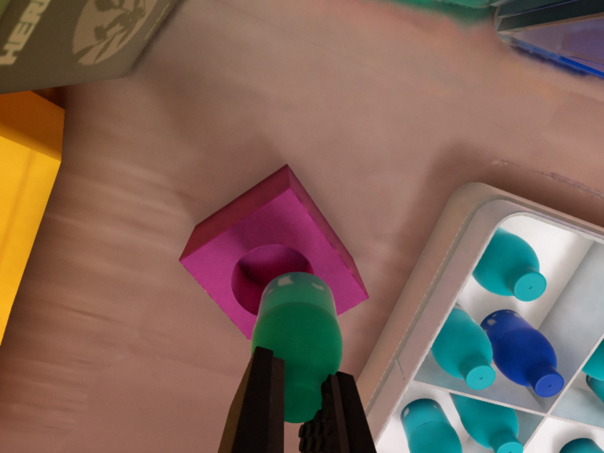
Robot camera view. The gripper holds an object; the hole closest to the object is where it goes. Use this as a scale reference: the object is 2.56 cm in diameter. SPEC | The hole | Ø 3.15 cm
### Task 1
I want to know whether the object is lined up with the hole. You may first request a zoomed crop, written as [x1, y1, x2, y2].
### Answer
[140, 110, 440, 410]
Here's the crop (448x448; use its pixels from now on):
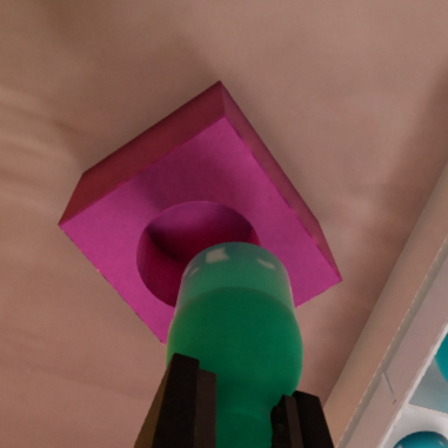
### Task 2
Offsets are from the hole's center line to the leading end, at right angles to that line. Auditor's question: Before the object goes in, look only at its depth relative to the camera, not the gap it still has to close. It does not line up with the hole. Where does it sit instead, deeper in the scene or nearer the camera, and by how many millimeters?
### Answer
Nearer the camera, 4.6 mm
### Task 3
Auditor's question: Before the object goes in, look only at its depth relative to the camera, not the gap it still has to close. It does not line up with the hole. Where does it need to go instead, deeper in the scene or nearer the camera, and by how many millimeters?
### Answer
Deeper in the scene, 4.6 mm
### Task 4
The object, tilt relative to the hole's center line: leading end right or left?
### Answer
Right
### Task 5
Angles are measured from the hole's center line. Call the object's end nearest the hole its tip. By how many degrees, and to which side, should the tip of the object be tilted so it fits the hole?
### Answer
3.9° to the left
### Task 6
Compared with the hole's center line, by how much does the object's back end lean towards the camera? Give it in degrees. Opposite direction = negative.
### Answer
-5.0
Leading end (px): (235, 286)
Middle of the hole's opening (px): (199, 258)
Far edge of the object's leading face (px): (237, 329)
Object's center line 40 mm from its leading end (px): (233, 437)
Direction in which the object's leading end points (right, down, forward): [0.00, -0.44, 0.90]
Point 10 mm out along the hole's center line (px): (199, 278)
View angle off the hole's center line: 28.6 degrees
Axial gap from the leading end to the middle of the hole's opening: 21.8 mm
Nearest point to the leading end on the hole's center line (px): (199, 306)
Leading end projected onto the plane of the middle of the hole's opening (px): (230, 240)
